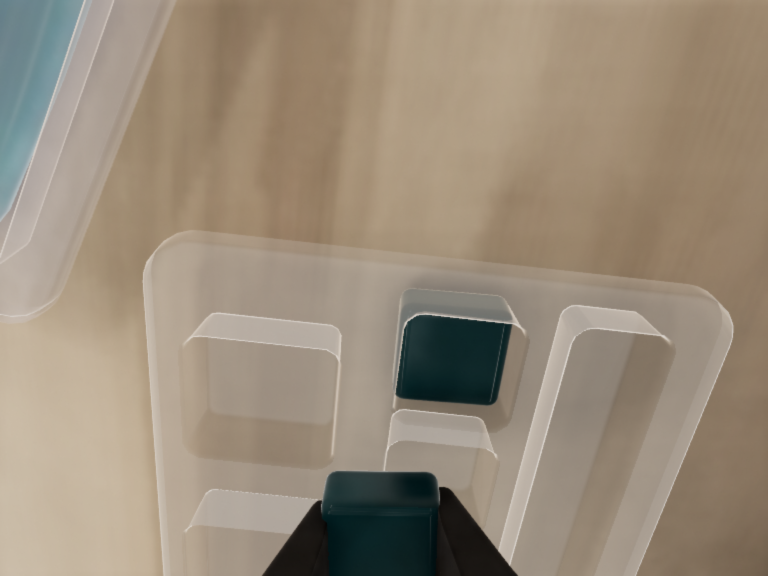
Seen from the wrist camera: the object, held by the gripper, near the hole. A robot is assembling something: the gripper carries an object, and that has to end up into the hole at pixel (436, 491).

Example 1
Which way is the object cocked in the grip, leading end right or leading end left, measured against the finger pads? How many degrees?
2 deg right
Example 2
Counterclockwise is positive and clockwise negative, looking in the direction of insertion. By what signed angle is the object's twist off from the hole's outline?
+7°
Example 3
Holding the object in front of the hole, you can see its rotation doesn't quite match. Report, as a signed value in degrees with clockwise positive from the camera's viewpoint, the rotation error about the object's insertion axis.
-7 degrees
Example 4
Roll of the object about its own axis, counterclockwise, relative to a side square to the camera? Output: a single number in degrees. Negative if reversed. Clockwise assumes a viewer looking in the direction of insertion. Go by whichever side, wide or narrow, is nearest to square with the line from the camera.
2
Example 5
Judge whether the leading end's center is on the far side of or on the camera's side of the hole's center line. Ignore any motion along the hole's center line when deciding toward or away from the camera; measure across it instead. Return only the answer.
Camera's side
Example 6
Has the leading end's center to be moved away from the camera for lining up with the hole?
Yes
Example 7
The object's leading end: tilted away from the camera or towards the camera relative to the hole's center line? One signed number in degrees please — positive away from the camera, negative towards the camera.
1
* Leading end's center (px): (382, 508)
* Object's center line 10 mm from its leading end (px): (380, 552)
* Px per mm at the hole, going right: 5.0
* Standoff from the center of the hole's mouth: 7 mm
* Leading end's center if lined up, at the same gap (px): (438, 518)
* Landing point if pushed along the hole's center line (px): (383, 481)
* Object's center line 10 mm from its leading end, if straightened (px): (381, 552)
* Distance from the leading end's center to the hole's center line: 11 mm
